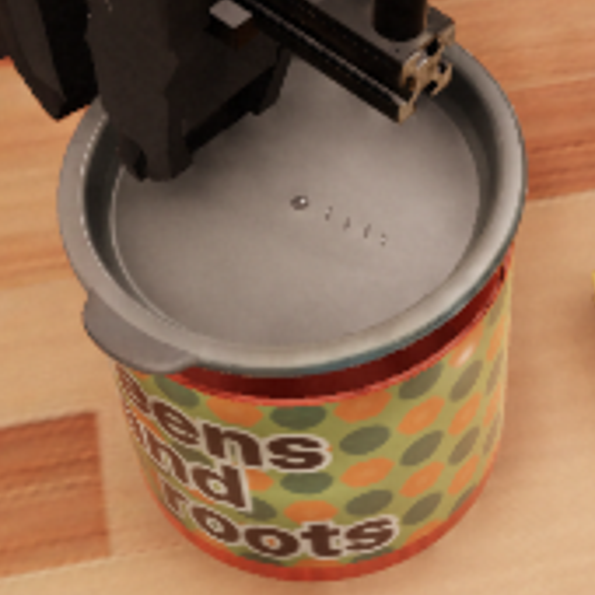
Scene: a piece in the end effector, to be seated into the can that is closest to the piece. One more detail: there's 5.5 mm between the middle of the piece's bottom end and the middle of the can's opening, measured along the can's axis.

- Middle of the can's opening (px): (298, 223)
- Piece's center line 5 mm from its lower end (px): (292, 176)
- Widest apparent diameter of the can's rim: 422 px
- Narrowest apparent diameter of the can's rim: 323 px
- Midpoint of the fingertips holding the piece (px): (156, 102)
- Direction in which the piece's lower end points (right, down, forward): [0.06, 0.56, 0.83]
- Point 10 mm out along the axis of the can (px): (293, 178)
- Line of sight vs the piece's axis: 38.6 degrees
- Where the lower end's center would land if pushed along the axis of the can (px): (299, 222)
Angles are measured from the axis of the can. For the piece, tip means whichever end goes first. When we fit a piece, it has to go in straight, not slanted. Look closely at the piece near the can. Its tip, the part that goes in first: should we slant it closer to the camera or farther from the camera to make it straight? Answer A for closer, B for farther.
A
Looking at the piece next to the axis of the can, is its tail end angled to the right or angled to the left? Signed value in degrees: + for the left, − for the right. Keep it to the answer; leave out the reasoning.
+2.9
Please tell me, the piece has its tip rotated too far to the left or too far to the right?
Too far to the right.
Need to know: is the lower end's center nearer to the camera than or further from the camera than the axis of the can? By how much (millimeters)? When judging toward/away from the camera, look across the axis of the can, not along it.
0.1 mm further
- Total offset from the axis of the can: 0.2 mm
